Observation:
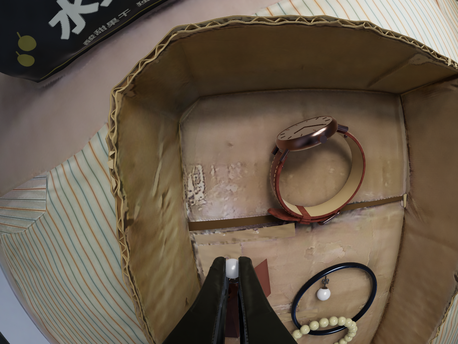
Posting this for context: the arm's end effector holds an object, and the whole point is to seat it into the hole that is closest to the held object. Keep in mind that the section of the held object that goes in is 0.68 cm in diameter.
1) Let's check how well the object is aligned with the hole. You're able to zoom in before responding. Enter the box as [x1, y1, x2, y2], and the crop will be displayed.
[190, 240, 290, 340]
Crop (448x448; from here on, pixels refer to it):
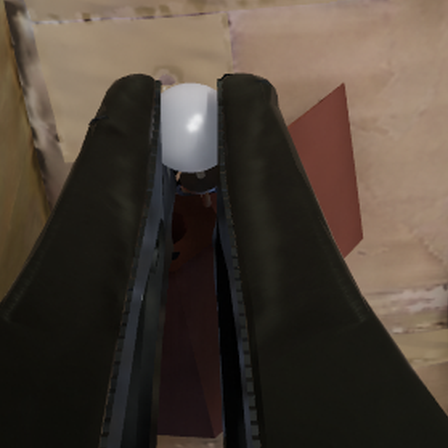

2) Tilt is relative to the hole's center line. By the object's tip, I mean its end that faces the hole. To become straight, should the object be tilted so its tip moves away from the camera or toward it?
It should be tilted so its tip moves toward the camera.

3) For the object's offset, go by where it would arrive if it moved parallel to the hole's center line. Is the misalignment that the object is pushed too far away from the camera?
No

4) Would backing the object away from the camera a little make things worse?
No
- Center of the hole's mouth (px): (152, 230)
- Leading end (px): (207, 205)
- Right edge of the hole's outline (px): (188, 223)
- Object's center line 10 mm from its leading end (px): (195, 149)
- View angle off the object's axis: 38°
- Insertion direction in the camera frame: [0.17, 0.98, 0.09]
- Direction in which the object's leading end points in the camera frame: [0.15, 0.92, 0.37]
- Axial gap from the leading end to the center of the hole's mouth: 4 mm
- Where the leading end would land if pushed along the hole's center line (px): (212, 229)
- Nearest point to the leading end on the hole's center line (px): (146, 206)
